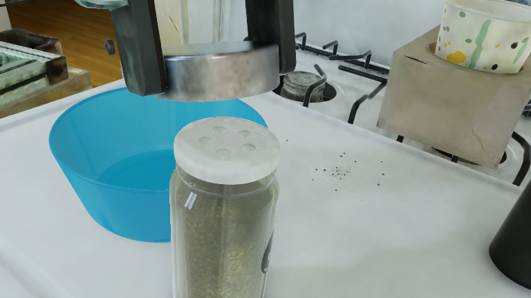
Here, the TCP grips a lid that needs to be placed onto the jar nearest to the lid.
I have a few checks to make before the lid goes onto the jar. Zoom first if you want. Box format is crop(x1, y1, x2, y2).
crop(90, 10, 300, 220)
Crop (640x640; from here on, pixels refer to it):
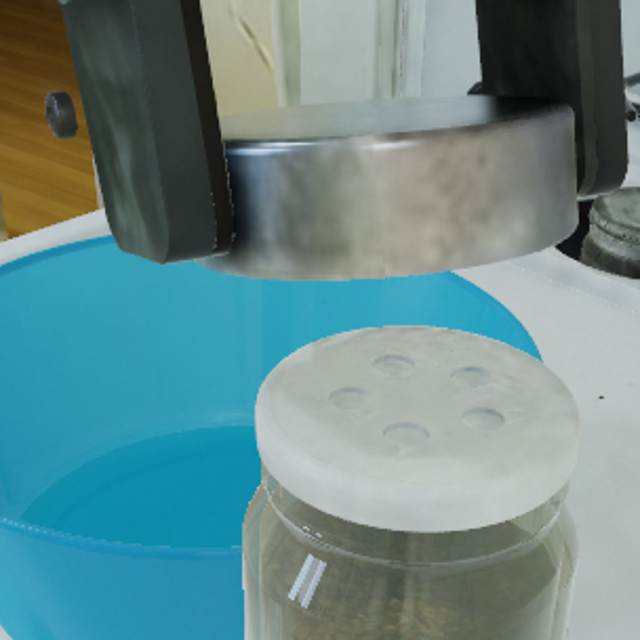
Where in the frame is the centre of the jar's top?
(421, 397)
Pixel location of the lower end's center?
(386, 238)
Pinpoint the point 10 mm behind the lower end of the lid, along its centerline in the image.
(378, 150)
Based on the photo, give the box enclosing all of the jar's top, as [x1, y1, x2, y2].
[257, 321, 581, 491]
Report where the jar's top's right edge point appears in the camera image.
(581, 405)
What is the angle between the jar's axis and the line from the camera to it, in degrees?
59°
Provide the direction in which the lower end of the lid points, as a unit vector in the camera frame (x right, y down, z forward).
[0.05, 0.94, 0.34]
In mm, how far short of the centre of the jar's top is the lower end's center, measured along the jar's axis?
17 mm
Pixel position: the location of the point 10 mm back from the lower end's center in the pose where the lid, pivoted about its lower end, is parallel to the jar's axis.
(389, 155)
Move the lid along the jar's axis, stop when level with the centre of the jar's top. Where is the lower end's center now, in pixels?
(381, 365)
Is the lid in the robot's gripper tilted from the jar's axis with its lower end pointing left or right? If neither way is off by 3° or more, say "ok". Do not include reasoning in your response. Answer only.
Right
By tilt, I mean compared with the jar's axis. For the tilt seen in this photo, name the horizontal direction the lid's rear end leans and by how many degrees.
Left, 8°
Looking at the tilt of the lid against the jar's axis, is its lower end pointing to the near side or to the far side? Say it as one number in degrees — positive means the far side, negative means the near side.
-13
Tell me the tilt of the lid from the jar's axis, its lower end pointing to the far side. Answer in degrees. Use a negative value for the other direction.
-13
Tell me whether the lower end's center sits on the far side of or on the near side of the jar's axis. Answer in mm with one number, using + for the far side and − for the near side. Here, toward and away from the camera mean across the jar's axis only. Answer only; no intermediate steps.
+7
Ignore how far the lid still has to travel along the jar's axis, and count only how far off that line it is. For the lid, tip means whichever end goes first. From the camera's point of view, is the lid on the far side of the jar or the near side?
The far side
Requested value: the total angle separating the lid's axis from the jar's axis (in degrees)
15°
